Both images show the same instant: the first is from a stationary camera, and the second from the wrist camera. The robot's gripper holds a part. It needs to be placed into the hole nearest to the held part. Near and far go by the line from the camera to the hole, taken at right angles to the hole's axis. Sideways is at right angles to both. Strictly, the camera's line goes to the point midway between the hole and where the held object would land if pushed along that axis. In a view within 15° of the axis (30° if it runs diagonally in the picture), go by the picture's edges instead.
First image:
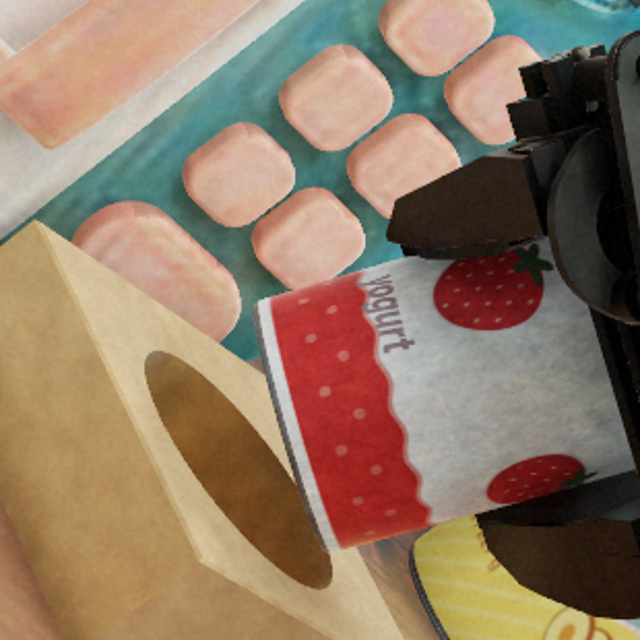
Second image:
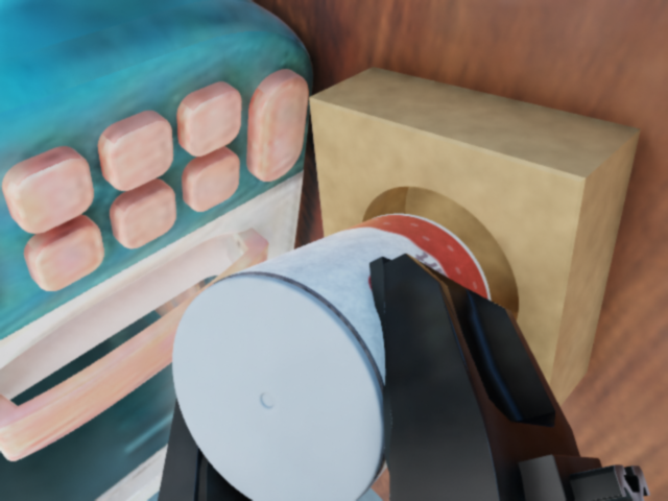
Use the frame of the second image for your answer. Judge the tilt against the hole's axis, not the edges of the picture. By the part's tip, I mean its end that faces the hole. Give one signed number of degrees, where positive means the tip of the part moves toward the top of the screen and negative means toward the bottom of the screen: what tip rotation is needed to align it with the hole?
2
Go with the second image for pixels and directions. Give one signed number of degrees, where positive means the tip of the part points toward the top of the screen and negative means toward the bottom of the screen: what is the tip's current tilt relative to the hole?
-2
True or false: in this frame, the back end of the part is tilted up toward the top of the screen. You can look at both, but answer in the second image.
True
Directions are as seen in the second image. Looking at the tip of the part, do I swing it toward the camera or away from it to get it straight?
Toward
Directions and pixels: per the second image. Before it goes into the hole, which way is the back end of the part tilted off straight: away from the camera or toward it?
The back end is tilted 23° toward the camera.
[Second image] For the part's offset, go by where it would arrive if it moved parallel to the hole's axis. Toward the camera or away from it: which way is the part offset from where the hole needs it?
Away
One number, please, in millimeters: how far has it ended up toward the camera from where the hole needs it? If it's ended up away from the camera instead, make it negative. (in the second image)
-0.7 mm
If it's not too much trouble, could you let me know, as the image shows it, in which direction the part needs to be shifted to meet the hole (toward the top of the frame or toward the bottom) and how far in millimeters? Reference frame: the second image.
Toward the top of the frame, 0.7 mm
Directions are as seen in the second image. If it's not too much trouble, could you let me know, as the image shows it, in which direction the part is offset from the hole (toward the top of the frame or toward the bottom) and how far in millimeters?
Toward the bottom of the frame, 0.7 mm
